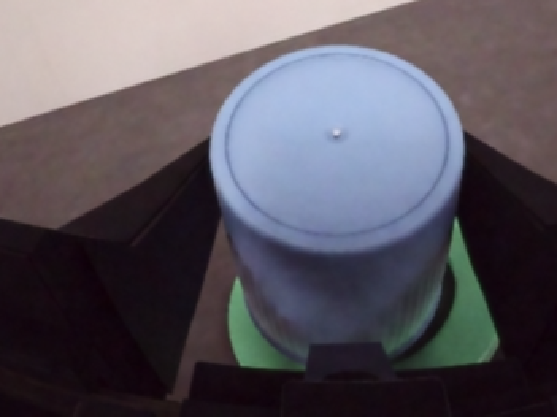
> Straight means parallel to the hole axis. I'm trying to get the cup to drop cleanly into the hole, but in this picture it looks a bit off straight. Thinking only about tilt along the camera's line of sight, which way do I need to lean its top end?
Away from the camera

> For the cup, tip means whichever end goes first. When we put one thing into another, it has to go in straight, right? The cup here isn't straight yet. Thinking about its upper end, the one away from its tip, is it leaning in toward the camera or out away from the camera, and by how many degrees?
In toward the camera, 19 degrees.

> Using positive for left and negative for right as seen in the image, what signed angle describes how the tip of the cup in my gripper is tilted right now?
7°

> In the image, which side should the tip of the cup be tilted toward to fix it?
Right

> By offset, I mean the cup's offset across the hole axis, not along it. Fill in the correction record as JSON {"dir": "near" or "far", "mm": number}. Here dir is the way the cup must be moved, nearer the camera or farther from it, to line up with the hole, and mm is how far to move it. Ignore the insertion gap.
{"dir": "far", "mm": 4.6}

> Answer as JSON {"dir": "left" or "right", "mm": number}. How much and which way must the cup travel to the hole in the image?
{"dir": "right", "mm": 5.9}
